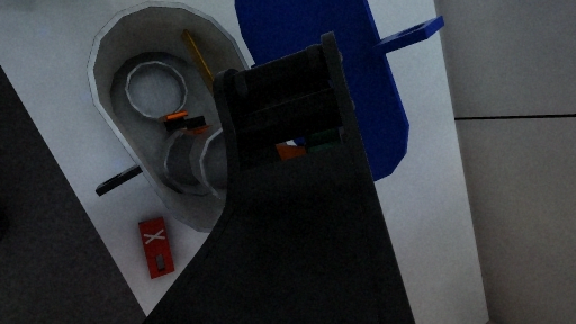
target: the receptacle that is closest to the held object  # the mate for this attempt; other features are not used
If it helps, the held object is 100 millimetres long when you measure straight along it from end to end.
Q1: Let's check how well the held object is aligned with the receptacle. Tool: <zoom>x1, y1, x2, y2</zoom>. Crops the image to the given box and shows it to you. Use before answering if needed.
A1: <zoom>150, 80, 300, 230</zoom>
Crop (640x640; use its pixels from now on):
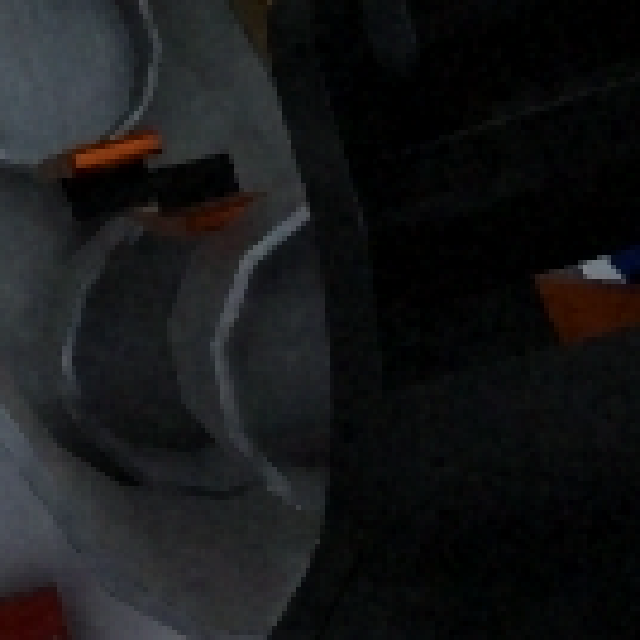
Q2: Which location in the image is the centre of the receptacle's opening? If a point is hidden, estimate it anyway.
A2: (219, 353)
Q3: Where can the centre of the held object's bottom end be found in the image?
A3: (318, 335)
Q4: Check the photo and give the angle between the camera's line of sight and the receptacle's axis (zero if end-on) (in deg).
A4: 13
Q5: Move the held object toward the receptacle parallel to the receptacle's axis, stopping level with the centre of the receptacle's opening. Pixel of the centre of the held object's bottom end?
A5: (244, 309)
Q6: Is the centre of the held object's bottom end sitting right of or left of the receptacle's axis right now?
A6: right
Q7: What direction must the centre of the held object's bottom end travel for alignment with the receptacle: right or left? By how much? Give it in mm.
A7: 5.2 mm left
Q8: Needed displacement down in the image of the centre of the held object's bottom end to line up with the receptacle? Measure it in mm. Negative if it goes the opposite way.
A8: 8.6
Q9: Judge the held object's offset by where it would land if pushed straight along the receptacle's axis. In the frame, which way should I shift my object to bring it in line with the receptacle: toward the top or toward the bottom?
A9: bottom
